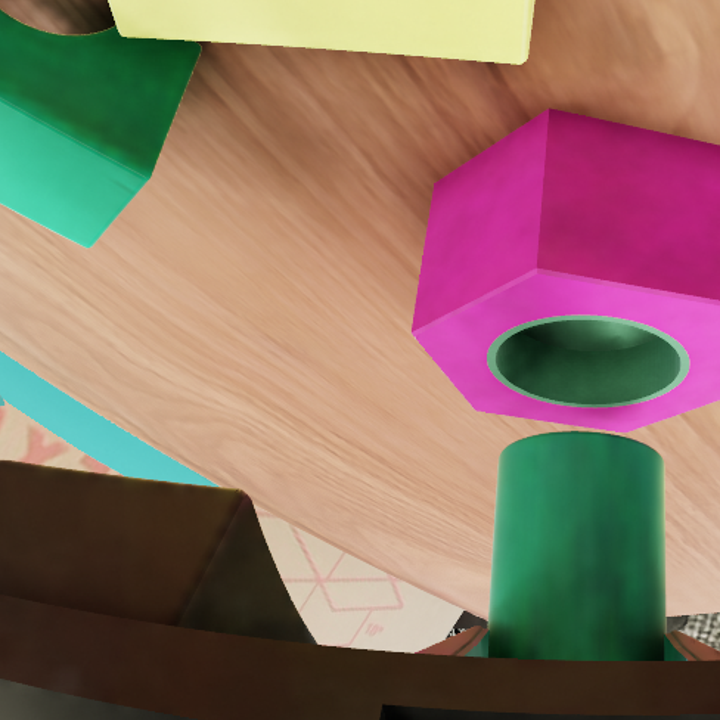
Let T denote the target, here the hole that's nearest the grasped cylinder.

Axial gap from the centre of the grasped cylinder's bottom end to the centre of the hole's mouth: 12 mm
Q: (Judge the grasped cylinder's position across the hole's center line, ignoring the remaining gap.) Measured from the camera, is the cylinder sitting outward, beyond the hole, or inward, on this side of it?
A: Outward
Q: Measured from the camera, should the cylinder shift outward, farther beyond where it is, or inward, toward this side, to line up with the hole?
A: Inward
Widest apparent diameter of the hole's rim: 185 px
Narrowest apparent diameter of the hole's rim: 84 px
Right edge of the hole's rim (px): (681, 368)
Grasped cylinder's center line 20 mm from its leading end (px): (578, 567)
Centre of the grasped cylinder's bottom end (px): (581, 460)
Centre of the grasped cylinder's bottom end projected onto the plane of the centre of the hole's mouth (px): (583, 399)
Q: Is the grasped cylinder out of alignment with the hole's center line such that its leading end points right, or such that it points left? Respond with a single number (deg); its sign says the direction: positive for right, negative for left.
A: 0
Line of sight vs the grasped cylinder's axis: 69°
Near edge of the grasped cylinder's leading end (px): (582, 428)
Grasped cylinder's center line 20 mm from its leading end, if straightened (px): (577, 567)
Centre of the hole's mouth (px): (588, 365)
